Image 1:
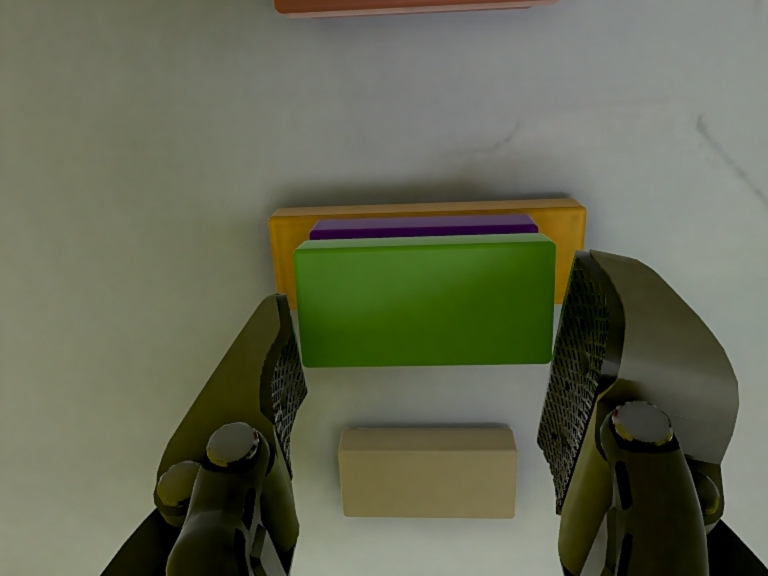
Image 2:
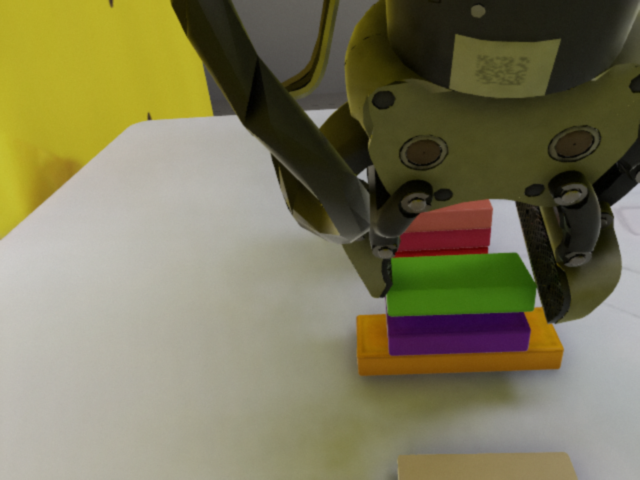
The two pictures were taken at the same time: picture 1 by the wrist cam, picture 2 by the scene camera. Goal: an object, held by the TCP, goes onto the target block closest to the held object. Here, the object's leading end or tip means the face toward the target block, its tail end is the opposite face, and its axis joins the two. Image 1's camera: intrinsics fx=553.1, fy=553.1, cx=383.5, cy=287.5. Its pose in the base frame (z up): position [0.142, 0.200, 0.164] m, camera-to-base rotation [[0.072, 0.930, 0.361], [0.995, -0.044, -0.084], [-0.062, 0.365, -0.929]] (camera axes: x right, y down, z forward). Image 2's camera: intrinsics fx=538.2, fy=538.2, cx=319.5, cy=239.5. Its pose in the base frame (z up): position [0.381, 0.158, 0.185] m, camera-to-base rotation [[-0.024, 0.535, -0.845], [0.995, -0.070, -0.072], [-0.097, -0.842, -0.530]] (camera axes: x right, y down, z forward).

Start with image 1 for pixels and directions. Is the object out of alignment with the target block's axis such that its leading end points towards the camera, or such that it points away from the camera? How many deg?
6 degrees away
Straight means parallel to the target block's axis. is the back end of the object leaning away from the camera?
no
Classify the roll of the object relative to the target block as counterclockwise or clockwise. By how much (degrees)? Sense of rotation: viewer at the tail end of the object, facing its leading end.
0 degrees
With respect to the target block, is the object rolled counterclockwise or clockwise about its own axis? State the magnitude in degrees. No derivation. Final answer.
0 degrees
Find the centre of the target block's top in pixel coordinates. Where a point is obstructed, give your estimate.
(423, 281)
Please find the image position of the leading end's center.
(423, 293)
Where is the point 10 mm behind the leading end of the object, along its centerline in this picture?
(423, 304)
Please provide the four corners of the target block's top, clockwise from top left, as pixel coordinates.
(306, 230), (541, 223), (534, 330), (316, 333)
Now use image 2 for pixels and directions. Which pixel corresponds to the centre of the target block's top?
(453, 310)
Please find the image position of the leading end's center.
(454, 296)
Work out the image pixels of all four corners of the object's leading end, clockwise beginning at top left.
(384, 281), (515, 276), (535, 312), (387, 317)
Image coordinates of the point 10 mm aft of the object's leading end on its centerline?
(455, 276)
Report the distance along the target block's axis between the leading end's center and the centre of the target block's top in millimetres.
8.2 mm
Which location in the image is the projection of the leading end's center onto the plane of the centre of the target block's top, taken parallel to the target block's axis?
(453, 310)
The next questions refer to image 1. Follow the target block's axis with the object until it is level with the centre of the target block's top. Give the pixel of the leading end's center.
(423, 281)
